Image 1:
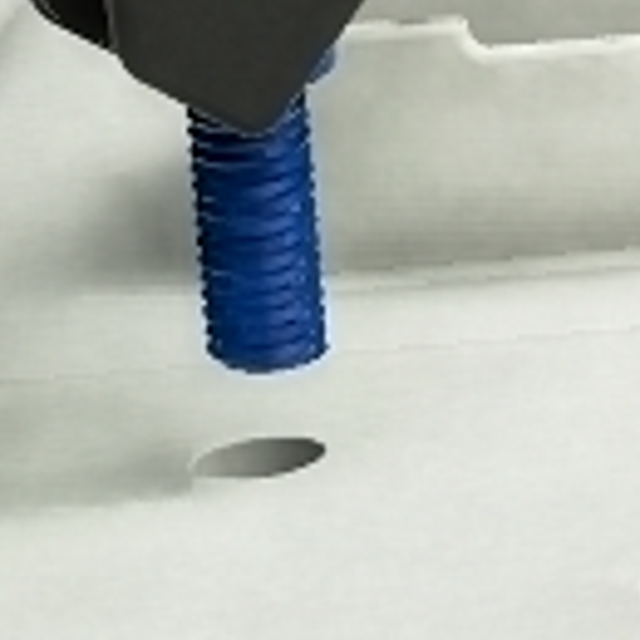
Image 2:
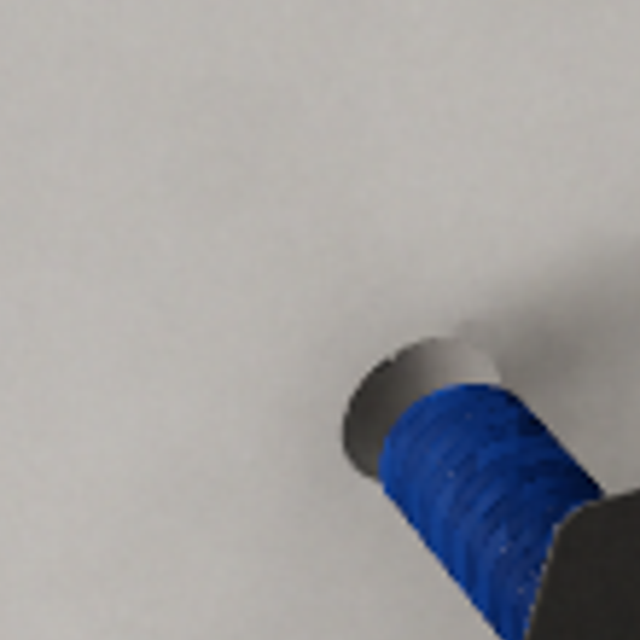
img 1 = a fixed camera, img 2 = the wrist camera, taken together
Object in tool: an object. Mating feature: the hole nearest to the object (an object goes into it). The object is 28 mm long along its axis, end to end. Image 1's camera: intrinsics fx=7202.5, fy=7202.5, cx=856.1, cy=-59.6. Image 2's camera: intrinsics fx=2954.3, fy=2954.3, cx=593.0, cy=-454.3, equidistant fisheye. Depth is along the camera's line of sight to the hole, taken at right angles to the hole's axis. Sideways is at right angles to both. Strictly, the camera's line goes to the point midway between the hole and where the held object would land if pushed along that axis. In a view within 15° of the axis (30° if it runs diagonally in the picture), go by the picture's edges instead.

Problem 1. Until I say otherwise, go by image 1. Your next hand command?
Swing the object's rear end 2 degrees to the left and 7 degrees away from the viewer, pivoting on its leading end. Shift the object 1.5 mm to the left and 5.1 mm away from the viewer. Then push it straight in.
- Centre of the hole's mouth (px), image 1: x=258, y=456
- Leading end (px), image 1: x=267, y=350
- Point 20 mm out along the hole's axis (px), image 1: x=220, y=173
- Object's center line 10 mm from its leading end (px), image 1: x=255, y=211
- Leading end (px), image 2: x=455, y=449
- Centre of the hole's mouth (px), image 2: x=422, y=413
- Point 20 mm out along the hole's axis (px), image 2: x=614, y=636
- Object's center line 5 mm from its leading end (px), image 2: x=497, y=499
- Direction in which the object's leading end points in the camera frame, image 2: [-0.43, -0.22, 0.87]
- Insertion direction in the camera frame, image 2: [-0.49, -0.31, 0.81]
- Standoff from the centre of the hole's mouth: 8.8 mm
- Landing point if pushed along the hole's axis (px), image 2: x=375, y=354
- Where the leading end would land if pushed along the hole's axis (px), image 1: x=284, y=476
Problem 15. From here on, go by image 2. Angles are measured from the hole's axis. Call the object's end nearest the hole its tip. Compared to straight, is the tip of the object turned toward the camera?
No
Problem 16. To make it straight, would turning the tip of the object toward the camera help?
Yes
